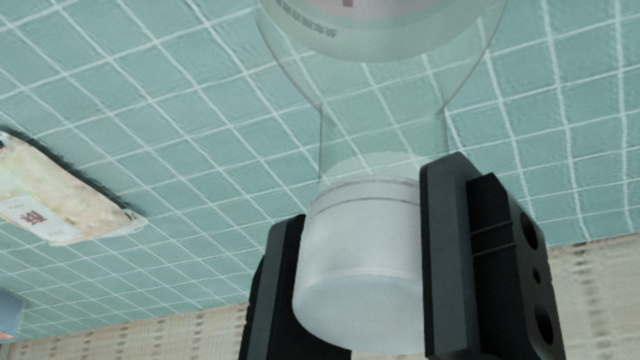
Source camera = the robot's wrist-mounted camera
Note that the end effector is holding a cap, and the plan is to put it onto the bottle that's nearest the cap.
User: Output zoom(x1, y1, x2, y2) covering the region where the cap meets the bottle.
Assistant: zoom(280, 70, 560, 350)
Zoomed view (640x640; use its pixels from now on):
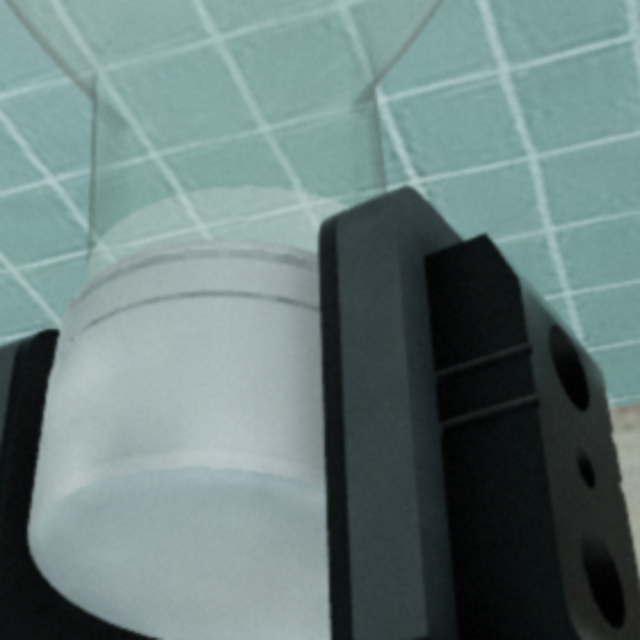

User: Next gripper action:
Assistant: Swing the cap's tail end 4° to the right and 6° further from the camera, pivoting on its leading end. Move the cap 0.6 mm to the right and 5.7 mm nearer to the camera. Then push it straight on.
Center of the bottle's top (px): (239, 276)
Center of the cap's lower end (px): (235, 351)
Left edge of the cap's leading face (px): (61, 345)
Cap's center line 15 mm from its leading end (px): (226, 504)
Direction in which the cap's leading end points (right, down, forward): [0.12, -0.77, 0.63]
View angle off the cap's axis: 54°
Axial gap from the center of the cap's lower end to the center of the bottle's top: 4.2 mm
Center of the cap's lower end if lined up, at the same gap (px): (241, 318)
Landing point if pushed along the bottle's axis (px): (234, 310)
